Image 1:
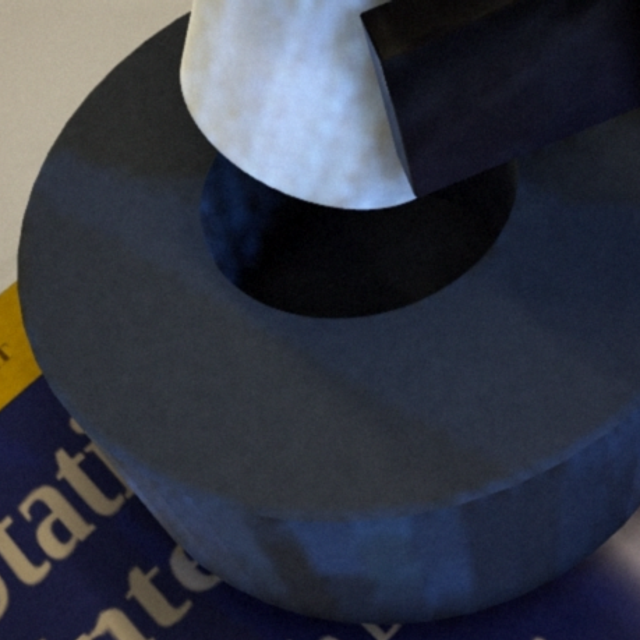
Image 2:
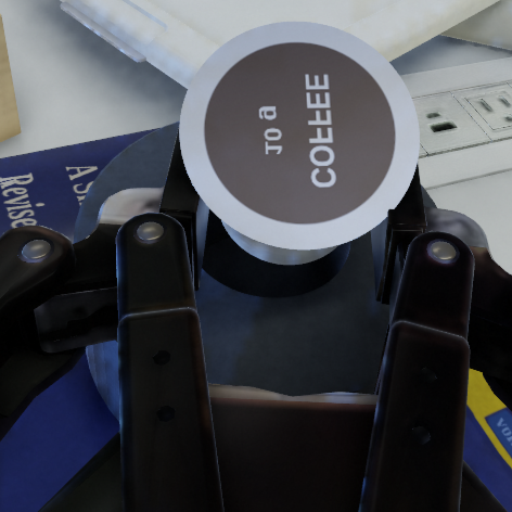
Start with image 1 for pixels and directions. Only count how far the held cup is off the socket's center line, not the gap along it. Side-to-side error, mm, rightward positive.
-2.4 mm

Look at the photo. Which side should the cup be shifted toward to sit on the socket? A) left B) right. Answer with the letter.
B

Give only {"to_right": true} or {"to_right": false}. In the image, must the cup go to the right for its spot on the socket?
{"to_right": true}

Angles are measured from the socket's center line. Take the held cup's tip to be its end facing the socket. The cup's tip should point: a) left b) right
b

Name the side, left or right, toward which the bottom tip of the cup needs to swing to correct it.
right

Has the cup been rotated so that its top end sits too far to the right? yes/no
yes

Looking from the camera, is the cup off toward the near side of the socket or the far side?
Far side

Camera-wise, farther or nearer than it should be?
Farther
